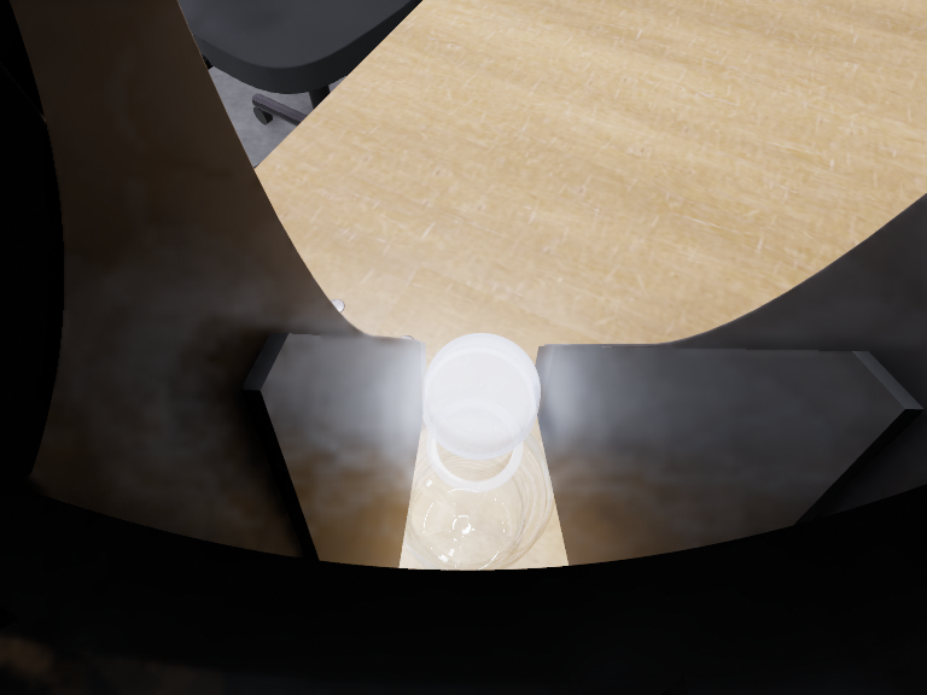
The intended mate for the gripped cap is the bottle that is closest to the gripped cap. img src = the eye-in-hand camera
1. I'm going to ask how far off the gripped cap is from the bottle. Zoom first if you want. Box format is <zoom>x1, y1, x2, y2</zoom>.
<zoom>340, 300, 620, 580</zoom>
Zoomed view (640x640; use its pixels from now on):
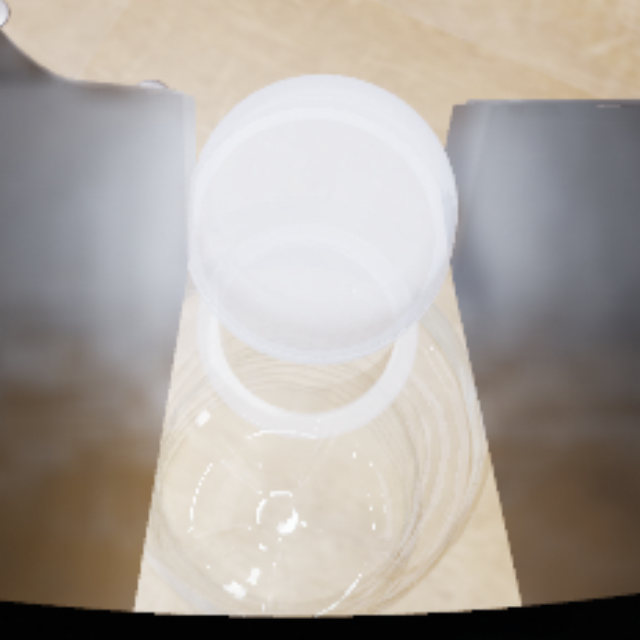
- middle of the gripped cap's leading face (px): (316, 230)
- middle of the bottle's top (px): (307, 324)
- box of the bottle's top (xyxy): [195, 220, 418, 437]
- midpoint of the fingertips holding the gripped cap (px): (309, 134)
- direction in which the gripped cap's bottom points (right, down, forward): [-0.04, 0.35, 0.94]
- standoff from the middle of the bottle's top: 34.0 mm
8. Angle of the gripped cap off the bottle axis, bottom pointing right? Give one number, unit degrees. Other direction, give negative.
-2
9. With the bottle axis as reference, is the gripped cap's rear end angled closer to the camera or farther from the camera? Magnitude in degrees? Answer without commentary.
closer, 7 degrees
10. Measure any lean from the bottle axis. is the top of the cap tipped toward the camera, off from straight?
yes
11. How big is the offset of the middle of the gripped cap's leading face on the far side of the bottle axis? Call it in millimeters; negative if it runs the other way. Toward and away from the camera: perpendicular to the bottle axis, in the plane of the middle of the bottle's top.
-0.5
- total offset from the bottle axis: 0.7 mm
